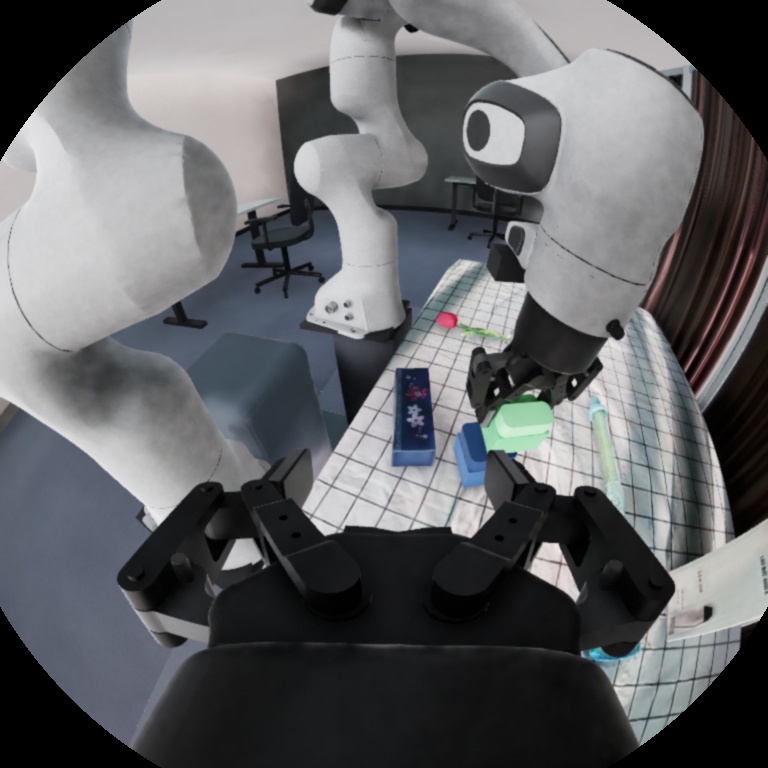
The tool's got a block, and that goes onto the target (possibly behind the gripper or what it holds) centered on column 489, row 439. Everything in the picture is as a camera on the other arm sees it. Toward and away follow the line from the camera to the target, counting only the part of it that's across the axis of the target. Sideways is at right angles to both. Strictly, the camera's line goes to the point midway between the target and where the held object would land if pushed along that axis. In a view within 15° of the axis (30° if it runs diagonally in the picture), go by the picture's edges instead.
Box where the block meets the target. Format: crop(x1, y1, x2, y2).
crop(440, 360, 580, 500)
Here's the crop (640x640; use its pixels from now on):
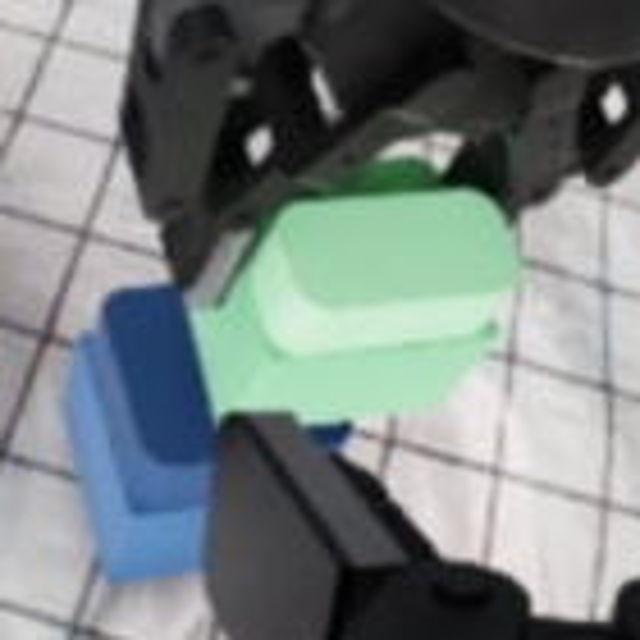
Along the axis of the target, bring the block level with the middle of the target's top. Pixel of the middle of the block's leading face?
(283, 359)
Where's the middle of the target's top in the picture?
(226, 364)
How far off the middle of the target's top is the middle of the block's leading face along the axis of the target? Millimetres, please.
19.2 mm
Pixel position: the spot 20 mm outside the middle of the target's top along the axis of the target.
(243, 317)
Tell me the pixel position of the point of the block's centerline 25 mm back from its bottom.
(335, 263)
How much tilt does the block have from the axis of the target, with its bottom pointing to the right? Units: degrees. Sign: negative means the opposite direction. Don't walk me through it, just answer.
-7
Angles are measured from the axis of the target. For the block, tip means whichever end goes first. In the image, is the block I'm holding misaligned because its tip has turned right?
No
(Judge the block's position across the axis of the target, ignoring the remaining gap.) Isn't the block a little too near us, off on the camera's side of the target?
No
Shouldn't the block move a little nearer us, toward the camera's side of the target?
Yes
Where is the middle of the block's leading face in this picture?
(302, 314)
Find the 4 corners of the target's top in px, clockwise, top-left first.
(92, 289), (293, 267), (363, 441), (146, 473)
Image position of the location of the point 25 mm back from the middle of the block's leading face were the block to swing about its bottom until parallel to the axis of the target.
(327, 250)
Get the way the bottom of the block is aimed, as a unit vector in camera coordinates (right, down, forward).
[0.00, 0.61, 0.79]
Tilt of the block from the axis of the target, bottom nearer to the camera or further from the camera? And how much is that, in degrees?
Further, 7 deg
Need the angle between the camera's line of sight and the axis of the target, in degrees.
40 deg
